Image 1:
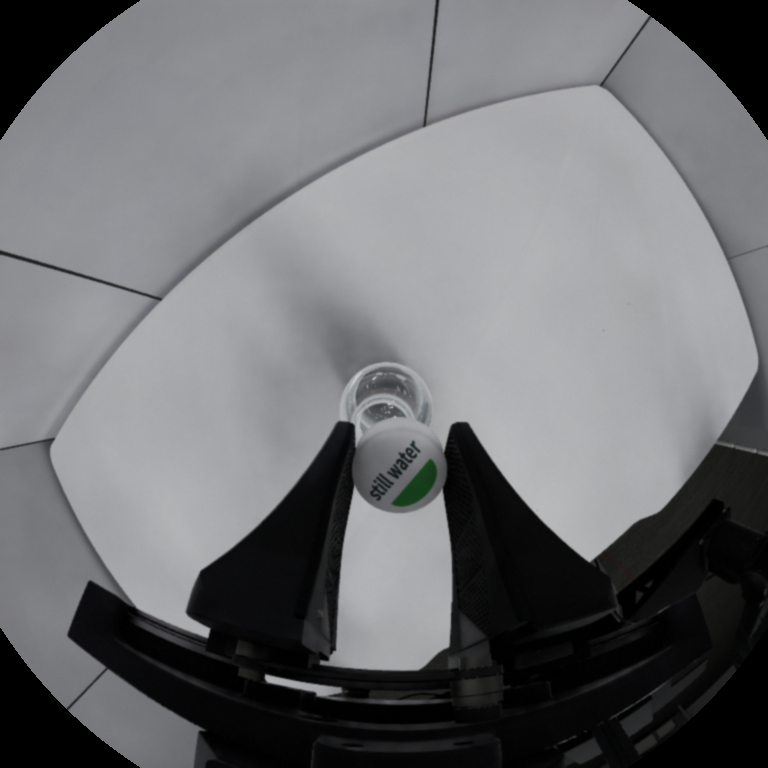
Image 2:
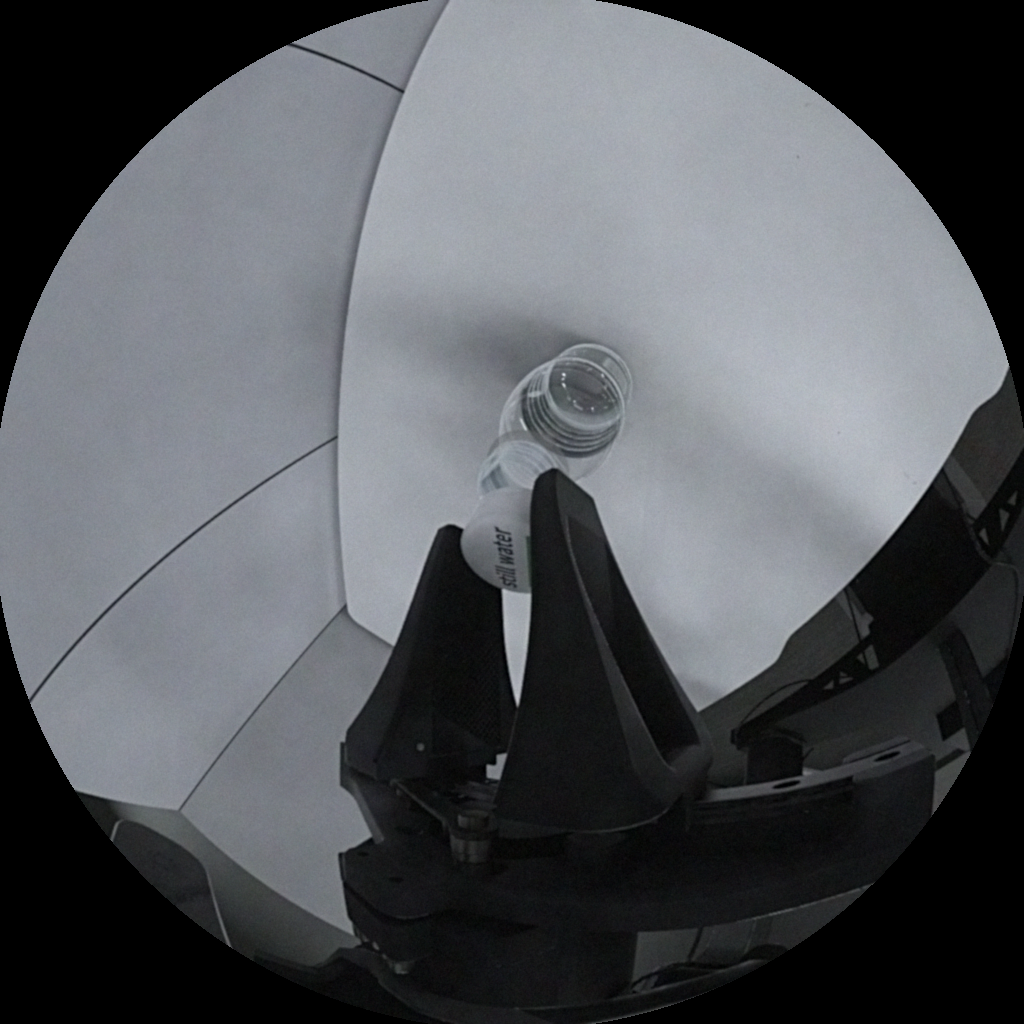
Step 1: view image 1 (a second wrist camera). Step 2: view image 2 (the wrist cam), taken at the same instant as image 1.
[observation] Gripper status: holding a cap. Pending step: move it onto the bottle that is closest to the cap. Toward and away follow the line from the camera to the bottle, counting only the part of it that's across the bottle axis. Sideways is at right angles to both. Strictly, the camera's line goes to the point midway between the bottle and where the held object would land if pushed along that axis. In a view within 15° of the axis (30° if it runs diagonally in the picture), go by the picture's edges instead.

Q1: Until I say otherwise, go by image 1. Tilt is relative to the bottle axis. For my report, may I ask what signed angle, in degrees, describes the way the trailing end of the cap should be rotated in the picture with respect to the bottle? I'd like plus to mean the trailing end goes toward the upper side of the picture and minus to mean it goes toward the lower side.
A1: +7.9°
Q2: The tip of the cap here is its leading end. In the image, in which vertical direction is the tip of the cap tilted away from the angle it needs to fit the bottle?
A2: Up
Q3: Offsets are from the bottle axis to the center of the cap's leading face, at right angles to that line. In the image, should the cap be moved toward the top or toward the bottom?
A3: Top
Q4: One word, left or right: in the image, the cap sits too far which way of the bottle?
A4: right
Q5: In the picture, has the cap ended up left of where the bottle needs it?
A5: No
